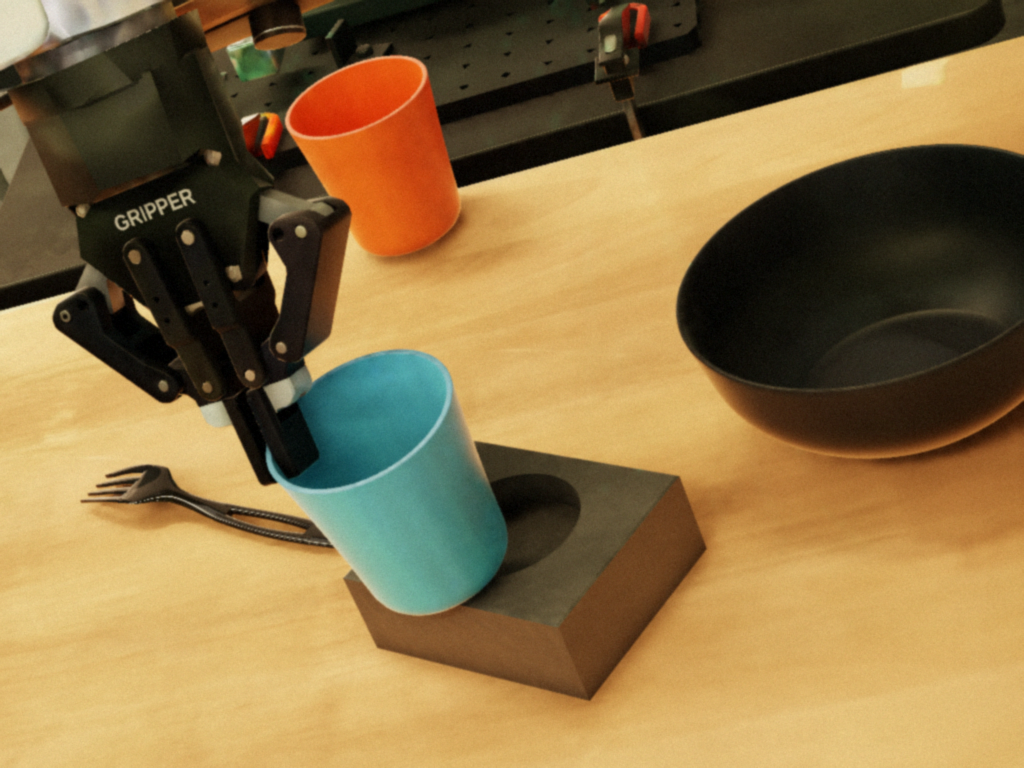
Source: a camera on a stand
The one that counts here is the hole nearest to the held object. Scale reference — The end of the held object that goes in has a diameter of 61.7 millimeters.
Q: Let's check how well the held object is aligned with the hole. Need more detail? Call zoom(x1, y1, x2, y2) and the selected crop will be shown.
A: zoom(270, 268, 770, 768)
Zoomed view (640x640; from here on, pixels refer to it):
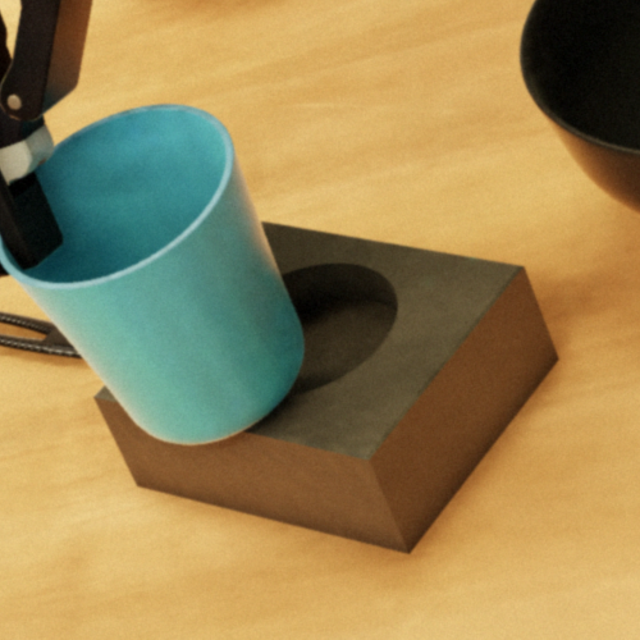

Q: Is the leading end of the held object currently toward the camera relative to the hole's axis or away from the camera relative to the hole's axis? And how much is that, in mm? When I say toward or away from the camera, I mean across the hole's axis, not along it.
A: 12 mm toward

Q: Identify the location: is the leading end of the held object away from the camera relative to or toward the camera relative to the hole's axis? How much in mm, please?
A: 12 mm toward
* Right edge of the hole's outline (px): (393, 287)
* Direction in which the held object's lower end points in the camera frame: [0.38, 0.72, 0.59]
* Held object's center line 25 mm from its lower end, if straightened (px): (195, 322)
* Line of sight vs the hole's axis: 54°
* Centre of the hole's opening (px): (301, 329)
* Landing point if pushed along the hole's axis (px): (226, 388)
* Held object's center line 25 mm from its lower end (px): (191, 327)
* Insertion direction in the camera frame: [0.32, 0.78, 0.54]
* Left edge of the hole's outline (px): (209, 370)

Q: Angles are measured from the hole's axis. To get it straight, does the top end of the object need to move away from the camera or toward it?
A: Away

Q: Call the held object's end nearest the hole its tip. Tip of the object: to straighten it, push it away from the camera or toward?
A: Toward

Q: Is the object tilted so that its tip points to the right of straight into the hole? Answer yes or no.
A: yes

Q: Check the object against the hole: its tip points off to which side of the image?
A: Right
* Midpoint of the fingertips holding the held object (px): (27, 259)
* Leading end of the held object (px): (223, 382)
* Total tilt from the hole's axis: 5°
